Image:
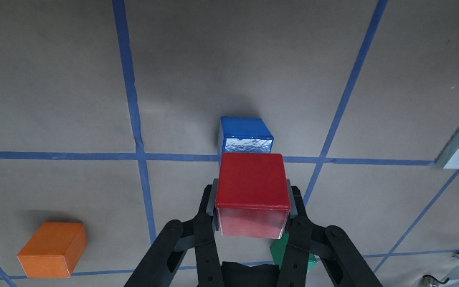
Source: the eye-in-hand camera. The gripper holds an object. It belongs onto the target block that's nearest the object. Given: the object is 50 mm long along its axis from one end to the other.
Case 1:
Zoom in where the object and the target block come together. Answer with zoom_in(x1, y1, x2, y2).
zoom_in(190, 110, 320, 240)
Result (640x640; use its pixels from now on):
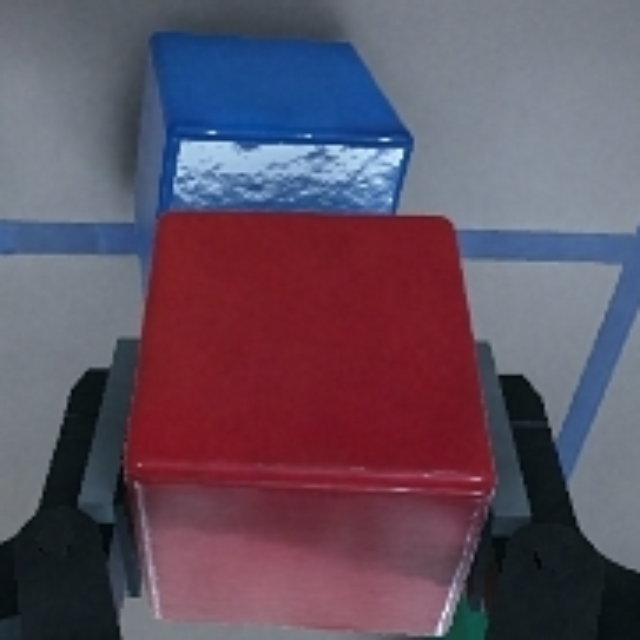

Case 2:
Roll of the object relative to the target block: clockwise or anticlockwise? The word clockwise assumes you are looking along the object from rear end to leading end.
Anticlockwise

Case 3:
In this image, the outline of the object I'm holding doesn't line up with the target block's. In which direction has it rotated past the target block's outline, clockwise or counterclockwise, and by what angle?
Counterclockwise, 9°.

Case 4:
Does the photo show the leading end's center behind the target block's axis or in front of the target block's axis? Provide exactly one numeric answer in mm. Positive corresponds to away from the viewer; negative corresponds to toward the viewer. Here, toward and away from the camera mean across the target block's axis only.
-1.9

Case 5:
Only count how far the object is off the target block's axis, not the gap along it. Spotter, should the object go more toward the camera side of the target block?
No

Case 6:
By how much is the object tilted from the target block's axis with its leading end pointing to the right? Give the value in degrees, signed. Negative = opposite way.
+14

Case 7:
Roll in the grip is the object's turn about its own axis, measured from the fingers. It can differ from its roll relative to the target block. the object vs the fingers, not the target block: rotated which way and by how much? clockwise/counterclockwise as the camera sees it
clockwise, 3°

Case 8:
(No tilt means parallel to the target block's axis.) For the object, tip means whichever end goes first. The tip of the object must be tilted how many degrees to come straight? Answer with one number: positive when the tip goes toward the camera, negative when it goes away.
-10°

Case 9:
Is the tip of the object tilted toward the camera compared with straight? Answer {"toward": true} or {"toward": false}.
{"toward": true}

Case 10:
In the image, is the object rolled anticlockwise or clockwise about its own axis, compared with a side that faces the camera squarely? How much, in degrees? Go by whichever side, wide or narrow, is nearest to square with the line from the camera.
Clockwise, 2 degrees
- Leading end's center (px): (300, 299)
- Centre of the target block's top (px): (277, 239)
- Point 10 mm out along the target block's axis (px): (287, 268)
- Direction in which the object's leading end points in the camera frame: [0.07, -0.68, 0.73]
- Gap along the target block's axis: 22.3 mm
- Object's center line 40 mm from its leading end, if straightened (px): (356, 465)
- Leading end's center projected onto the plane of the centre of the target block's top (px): (277, 231)
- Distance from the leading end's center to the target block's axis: 2.0 mm
